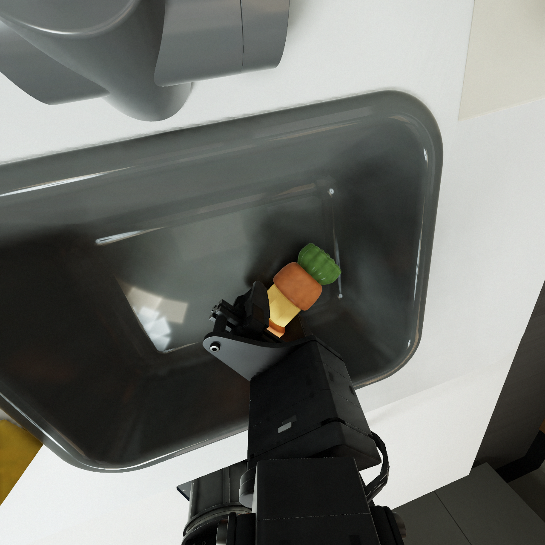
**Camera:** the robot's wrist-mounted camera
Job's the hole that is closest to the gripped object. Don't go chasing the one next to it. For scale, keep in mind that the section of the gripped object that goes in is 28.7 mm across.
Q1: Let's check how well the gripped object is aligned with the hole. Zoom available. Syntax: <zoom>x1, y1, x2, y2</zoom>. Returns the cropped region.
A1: <zoom>250, 250, 350, 350</zoom>
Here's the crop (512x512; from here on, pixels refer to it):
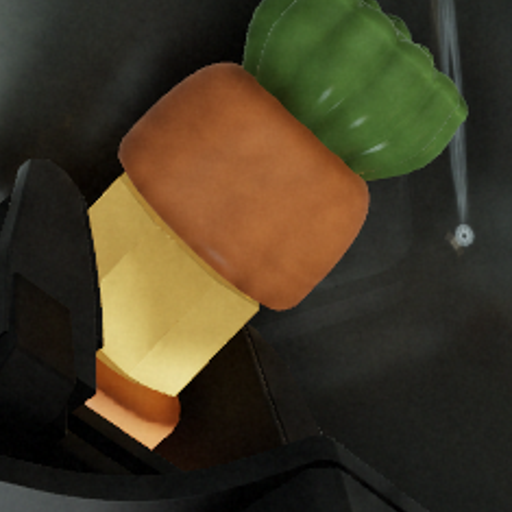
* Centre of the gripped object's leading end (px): [191, 235]
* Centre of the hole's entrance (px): [198, 231]
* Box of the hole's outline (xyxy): [124, 162, 270, 302]
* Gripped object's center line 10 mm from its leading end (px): [147, 282]
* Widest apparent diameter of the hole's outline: 201 px
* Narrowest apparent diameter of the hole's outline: 32 px
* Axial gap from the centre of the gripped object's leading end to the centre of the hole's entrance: 2 mm
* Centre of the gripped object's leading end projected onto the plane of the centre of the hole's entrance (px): [198, 228]
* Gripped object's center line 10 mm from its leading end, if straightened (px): [147, 281]
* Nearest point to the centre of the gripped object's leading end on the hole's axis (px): [190, 238]
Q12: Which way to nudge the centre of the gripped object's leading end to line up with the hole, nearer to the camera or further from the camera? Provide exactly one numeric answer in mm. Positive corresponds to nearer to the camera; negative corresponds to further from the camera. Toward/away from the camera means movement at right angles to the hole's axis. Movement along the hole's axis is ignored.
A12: 2
